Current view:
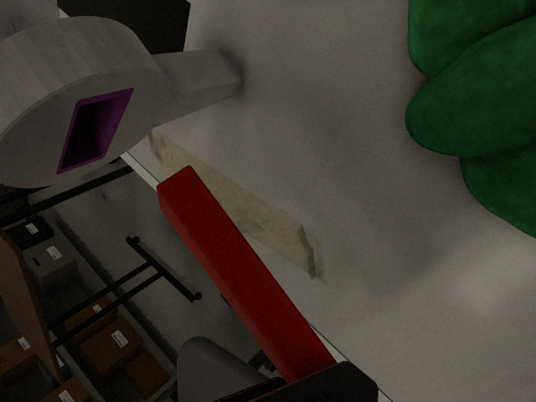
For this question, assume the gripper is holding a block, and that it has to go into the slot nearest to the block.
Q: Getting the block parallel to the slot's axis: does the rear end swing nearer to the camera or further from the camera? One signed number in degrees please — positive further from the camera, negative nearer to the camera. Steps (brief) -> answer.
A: If it were straight, the block would be seen about 77° from end-on
It's seen about 78° from end-on
Its rear end leans 78 - 77 = 1° further from the camera, so its leading end points nearer to the camera
Answer: -1
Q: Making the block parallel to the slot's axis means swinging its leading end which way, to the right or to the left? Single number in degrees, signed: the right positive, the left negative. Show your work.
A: Leading end at (172, 187)
50 mm back along its center line: (273, 324)
If it were straight, that would be at (271, 327)
The difference has a component of 3.3 px to the right
At about 3.49 px/mm, that's 3.3 / 3.49 = 0.9 mm
Its rear end leans asin(0.9 / 50) = 1° that way, so its leading end points to the left
Answer: 1
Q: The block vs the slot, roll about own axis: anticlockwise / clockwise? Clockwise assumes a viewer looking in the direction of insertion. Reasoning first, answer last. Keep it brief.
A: Across its leading end, its midline runs from (156, 198) to (188, 177)
Matched to the slot, that would run from (158, 195) to (186, 180)
So it's rolled about 25° anticlockwise
Answer: Anticlockwise
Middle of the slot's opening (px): (92, 134)
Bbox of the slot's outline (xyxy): [60, 93, 128, 169]
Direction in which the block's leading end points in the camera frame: [-0.60, -0.80, 0.04]
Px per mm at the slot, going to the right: 3.5
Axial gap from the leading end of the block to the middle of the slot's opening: 26.6 mm
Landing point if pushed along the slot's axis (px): (122, 116)
